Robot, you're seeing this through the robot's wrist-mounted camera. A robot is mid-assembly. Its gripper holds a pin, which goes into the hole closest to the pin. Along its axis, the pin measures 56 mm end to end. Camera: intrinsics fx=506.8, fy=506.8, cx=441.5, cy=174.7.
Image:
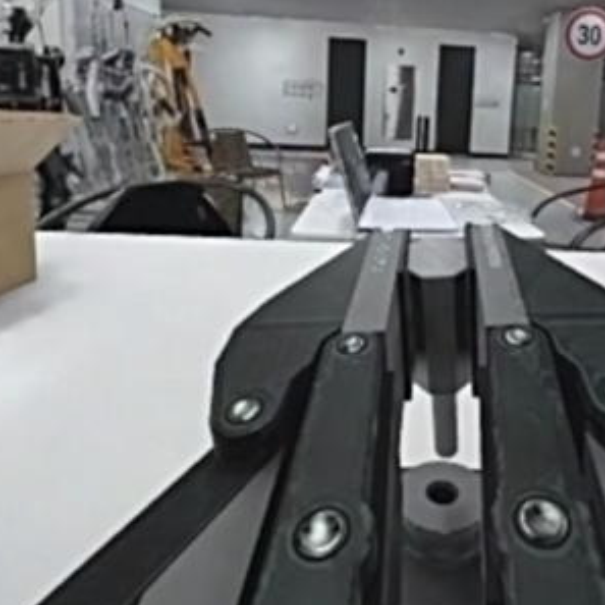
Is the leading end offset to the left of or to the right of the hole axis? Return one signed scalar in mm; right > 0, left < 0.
0.5
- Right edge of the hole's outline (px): x=456, y=493
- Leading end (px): x=446, y=449
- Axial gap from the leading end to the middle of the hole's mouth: 13.4 mm
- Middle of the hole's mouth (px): x=442, y=492
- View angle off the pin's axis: 37°
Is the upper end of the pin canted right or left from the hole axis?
Left
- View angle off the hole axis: 51°
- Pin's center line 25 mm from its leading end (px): x=442, y=373
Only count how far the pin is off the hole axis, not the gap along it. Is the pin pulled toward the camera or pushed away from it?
pulled
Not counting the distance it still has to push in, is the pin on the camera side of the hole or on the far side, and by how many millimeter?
On the camera side, 2.7 mm.
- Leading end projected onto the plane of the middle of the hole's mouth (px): x=443, y=500
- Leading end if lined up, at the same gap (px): x=445, y=442
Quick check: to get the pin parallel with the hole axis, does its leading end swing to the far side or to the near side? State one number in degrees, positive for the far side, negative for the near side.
-18
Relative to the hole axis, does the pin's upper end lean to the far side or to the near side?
Near side
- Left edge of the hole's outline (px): x=427, y=491
